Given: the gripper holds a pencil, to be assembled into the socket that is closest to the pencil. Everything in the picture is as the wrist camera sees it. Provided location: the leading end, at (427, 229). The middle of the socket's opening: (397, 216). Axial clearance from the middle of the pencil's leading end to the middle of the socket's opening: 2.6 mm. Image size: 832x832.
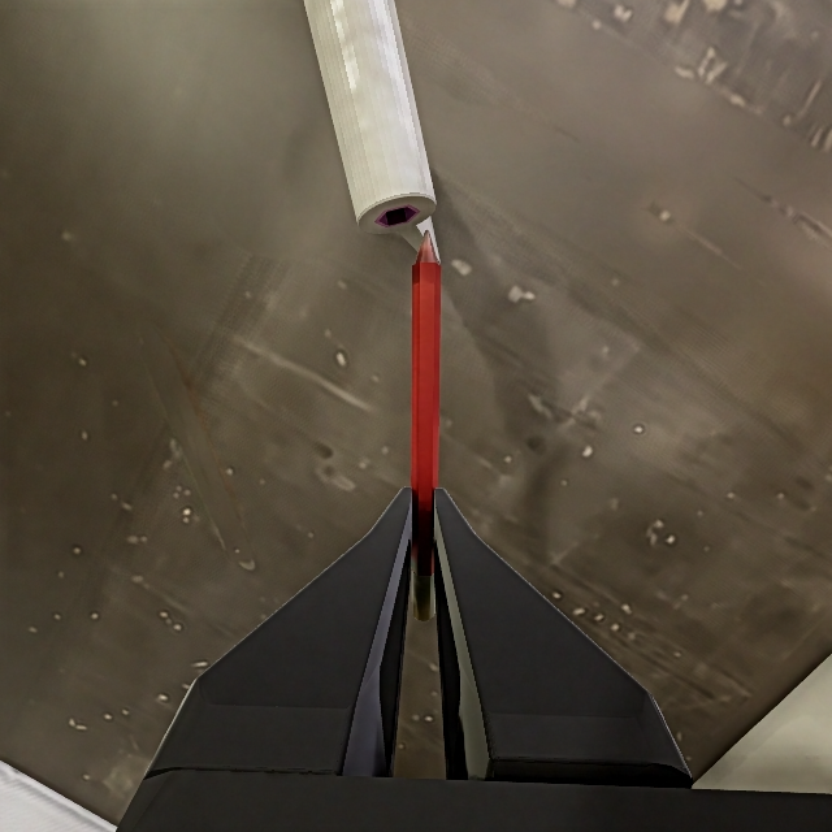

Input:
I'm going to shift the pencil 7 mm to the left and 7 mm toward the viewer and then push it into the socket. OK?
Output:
Not yet. Swing the pencil's back end 13.3° to the right and 2.2° away from the viewer, pivoting on its leading end. Then make that move, and guide it straight in.
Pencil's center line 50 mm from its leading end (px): (425, 404)
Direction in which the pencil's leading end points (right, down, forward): [0.01, -0.99, -0.13]
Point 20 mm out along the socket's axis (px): (414, 292)
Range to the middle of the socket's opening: 10.8 cm
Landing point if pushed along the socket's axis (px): (425, 219)
